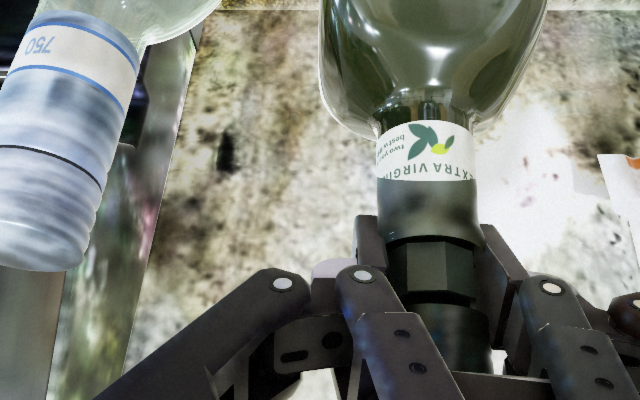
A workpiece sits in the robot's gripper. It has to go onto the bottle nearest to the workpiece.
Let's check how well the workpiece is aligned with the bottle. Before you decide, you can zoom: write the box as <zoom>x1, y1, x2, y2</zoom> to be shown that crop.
<zoom>320, 210, 510, 400</zoom>
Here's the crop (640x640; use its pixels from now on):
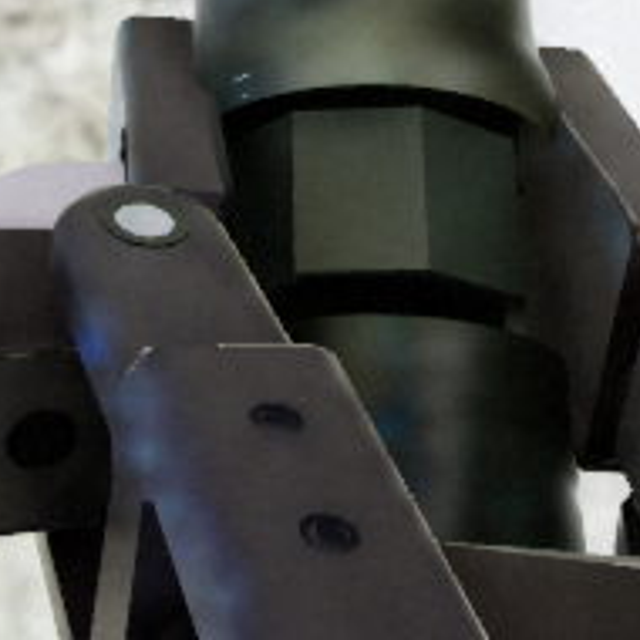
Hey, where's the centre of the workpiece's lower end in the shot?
[370, 374]
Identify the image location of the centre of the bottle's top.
[370, 321]
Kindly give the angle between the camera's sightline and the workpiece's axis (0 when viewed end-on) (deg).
74
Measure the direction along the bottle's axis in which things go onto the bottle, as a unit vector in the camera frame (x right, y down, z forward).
[0.06, -0.88, 0.48]
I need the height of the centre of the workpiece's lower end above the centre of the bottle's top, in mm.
3.4
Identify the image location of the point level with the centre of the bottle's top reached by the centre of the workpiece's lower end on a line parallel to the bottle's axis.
[369, 333]
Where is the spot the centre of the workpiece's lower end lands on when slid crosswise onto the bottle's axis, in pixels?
[372, 362]
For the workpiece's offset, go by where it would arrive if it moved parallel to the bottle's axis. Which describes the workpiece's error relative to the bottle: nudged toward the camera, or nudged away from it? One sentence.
It's nudged away from the camera.
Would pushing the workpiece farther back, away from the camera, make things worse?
Yes
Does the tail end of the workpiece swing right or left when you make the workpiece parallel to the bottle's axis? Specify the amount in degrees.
0°
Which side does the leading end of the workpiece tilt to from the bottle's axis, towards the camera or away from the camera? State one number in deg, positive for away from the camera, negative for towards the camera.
0
